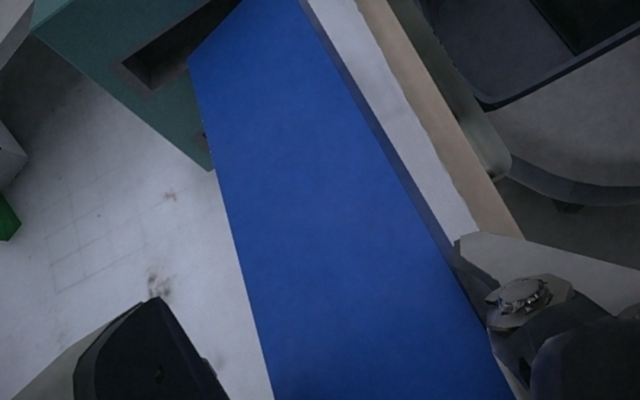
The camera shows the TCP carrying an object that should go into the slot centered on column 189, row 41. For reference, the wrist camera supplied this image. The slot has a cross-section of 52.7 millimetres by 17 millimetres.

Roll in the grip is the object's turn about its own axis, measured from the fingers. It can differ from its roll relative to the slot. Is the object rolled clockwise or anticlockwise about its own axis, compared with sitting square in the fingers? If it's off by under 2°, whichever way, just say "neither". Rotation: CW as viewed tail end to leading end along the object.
Anticlockwise

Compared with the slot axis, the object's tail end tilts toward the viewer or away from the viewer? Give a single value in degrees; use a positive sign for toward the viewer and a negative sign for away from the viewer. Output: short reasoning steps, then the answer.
If it were straight, the object would be seen about 31° from end-on
It's seen about 33° from end-on
Its tail end leans 33 - 31 = 2° away from the viewer, so its leading end points toward the viewer
So: -2

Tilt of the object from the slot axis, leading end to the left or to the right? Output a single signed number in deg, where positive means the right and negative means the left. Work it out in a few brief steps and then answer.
Leading end at (242, 25)
50 mm back along its center line: (277, 109)
If it were straight, that would be at (268, 109)
The difference has a component of 8.3 px to the right
At about 3.13 px/mm, that's 8.3 / 3.13 = 2.7 mm
Its tail end leans asin(2.7 / 50) = 3° that way, so its leading end points to the left
So: -3

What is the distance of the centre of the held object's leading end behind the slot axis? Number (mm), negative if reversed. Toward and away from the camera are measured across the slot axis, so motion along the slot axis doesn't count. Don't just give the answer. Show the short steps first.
Leading end at (242, 25), slot at (189, 41)
Gap along the axis ≈ 1.9 mm
Pushed straight in, it lands at (241, 22)
Its miss has a component of 9.6 px toward the viewer
Scale that way ≈ 2.4 px/mm
Offset = 9.6 / 2.4 = 4.0 mm
So: -4.0

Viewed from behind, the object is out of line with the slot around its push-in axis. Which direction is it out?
Counterclockwise

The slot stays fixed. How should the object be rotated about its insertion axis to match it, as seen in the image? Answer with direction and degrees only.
clockwise 11 degrees
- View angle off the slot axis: 32°
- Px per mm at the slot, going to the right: 2.6
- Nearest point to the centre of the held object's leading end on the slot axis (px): (190, 44)
